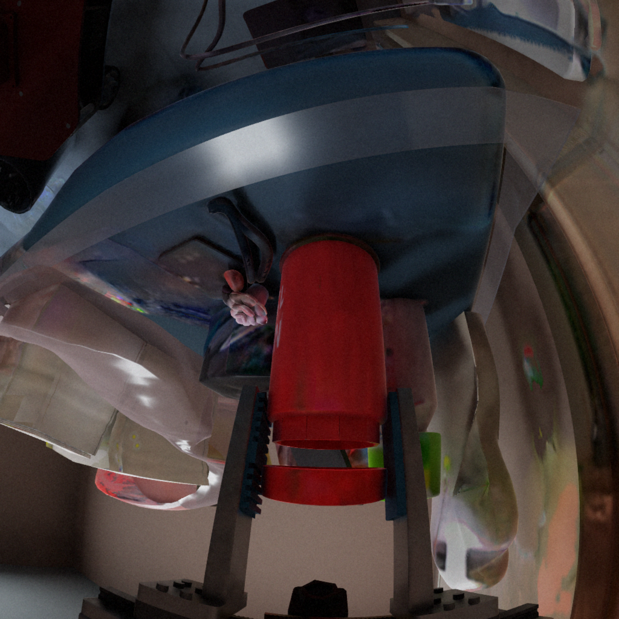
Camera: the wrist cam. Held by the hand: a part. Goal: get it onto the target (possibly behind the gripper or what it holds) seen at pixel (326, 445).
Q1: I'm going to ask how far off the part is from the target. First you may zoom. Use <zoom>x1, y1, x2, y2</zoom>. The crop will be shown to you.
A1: <zoom>210, 380, 400, 570</zoom>
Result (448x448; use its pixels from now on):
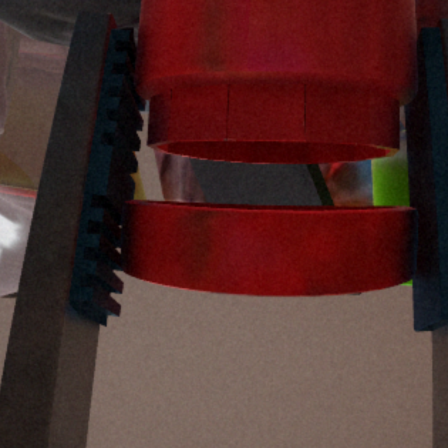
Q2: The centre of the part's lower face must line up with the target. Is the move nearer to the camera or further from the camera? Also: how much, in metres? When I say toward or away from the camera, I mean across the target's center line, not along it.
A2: Hard to tell from this view: probably between 0.002 m nearer and 0.009 m further. I'd look again from closer, or from another side.
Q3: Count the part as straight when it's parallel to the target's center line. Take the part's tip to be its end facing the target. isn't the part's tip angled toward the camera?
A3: yes
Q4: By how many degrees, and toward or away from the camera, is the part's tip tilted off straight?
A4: 2 degrees, toward the camera.
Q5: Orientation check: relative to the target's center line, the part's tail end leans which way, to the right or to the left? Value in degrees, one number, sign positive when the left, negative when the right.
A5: 0
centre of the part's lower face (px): (270, 207)
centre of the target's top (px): (274, 153)
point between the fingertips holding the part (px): (275, 55)
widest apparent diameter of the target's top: 250 px
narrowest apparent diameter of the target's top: 24 px
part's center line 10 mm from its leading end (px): (268, 266)
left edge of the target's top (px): (149, 148)
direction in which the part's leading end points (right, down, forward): [0.04, -0.88, 0.48]
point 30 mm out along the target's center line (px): (267, 331)
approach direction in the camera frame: [0.04, -0.86, 0.52]
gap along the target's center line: 0.009 m
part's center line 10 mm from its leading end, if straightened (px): (268, 266)
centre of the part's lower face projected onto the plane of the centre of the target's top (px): (272, 153)
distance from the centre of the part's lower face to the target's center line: 0.000 m
